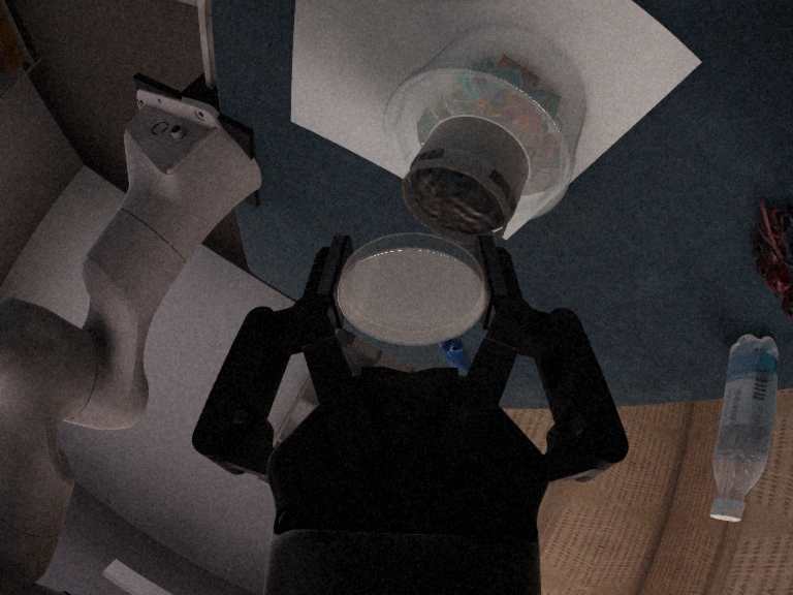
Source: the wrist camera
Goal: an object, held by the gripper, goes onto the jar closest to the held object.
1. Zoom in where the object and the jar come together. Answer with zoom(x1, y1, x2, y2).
zoom(320, 110, 570, 360)
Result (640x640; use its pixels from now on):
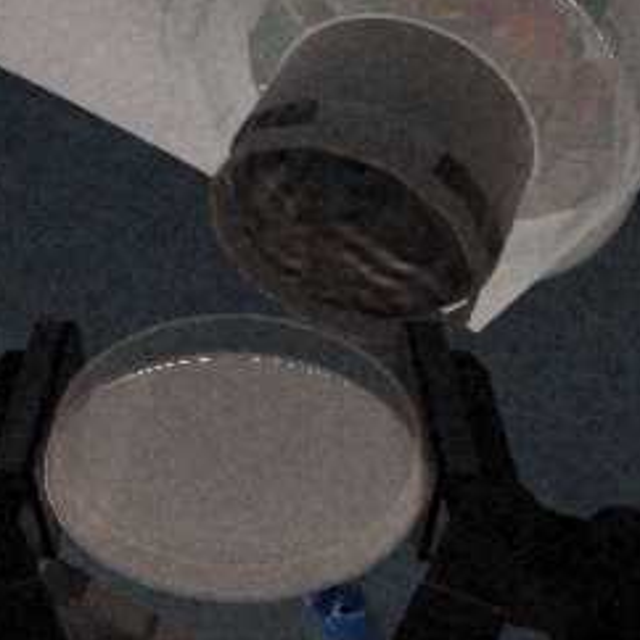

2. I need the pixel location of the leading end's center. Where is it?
[236, 458]

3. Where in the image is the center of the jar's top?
[339, 252]

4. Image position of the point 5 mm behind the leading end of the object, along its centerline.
[235, 482]

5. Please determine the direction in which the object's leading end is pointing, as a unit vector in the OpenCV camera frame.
[0.05, -0.75, 0.66]

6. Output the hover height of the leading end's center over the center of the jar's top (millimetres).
43.6

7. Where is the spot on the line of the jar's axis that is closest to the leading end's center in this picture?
[235, 451]

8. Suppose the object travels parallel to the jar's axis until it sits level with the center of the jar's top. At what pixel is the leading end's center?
[339, 260]

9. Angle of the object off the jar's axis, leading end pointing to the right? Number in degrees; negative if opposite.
-19

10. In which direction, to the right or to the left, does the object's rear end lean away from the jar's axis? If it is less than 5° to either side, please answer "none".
right

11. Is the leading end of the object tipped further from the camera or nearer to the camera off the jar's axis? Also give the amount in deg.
22° further

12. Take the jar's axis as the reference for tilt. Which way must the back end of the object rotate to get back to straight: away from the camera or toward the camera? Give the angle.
Away from the camera, 22°
